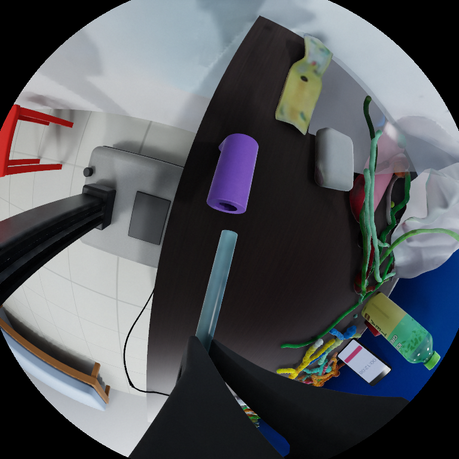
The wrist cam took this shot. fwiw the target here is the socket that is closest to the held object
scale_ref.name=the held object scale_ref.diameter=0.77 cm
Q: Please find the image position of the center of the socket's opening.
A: (225, 207)
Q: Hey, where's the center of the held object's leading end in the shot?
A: (229, 233)
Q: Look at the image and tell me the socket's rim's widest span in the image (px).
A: 24
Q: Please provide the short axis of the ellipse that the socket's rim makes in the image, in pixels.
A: 7
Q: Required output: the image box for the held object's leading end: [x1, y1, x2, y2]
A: [221, 229, 237, 236]
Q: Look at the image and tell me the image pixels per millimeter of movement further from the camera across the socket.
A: 0.6
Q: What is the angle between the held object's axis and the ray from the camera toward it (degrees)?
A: 72.1
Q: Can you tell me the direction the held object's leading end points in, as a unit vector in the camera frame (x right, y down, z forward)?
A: [0.23, -0.92, 0.33]
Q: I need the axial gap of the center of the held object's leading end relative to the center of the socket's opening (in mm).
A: 12.7
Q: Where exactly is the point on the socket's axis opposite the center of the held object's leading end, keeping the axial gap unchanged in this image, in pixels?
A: (220, 231)
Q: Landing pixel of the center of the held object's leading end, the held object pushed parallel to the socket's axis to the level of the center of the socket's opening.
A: (235, 208)
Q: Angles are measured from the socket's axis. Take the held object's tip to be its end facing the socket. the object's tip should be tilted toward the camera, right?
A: yes
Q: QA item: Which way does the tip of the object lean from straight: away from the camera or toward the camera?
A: The tip leans 9.1° away from the camera.
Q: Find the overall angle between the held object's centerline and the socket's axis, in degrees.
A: 9.2
